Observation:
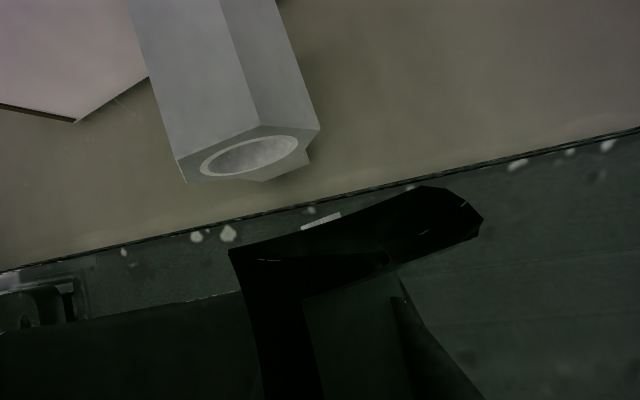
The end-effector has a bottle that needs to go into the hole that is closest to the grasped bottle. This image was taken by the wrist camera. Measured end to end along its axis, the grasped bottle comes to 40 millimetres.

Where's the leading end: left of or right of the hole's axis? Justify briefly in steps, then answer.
Leading end at [319, 219], hole at [251, 157]
Gap along the axis ≈ 23.0 mm
Pushed straight in, it lands at [293, 144]
Its miss has a component of 44.6 px right
Scale that way ≈ 3.5 px/mm
Offset = 44.6 / 3.5 = 12.7 mm
Answer: right

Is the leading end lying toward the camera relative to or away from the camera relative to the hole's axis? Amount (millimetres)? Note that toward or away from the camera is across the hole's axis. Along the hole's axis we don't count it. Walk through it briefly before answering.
Leading end at [319, 219], hole at [251, 157]
Gap along the axis ≈ 23.0 mm
Pushed straight in, it lands at [293, 144]
Its miss has a component of 0.7 px away from the camera
Scale that way ≈ 1.04 px/mm
Offset = 0.7 / 1.04 = 0.7 mm
Answer: away, 0.7 mm

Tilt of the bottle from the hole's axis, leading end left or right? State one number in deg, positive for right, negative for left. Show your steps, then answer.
Leading end at [319, 219]
10 mm back along its center line: [332, 252]
If it were straight, that would be at [331, 253]
The difference has a component of 1.2 px right
At about 3.55 px/mm, that's 1.2 / 3.55 = 0.3 mm
Its tail end leans asin(0.3 / 10) = 2° that way, so its leading end points left
Answer: -2

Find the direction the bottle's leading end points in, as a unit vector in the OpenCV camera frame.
[-0.36, -0.93, 0.08]

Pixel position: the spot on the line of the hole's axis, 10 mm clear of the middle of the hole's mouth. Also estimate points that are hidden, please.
[262, 190]

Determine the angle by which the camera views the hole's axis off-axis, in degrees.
73°

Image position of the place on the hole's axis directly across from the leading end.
[276, 234]
